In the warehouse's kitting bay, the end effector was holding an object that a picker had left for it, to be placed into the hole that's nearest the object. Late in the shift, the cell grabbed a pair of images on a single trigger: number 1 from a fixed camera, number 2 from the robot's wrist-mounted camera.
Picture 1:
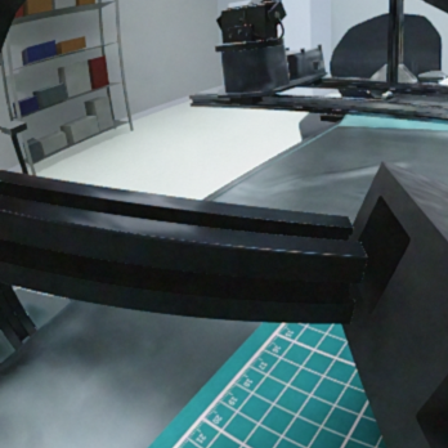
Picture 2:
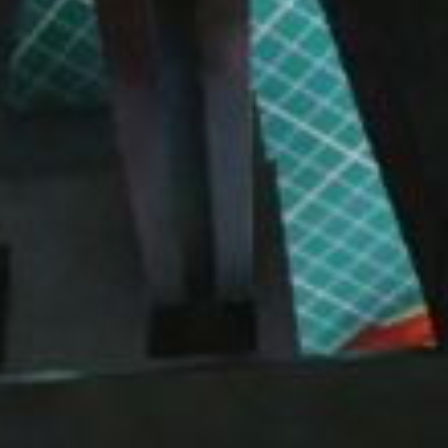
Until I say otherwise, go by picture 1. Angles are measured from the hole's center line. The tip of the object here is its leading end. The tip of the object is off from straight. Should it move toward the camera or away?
away

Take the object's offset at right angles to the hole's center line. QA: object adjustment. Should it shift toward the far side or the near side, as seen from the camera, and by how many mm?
Near side, 3.7 mm

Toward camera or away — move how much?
3.7 mm toward the camera.

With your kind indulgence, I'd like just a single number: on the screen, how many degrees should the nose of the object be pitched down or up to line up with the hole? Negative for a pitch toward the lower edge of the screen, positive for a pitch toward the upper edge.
-8.5°

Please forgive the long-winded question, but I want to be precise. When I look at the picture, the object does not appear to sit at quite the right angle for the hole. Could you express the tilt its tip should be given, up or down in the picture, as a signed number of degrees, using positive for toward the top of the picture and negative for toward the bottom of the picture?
-8.5°

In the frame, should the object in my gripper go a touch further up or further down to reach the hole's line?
up

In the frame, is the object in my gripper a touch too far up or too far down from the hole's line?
down
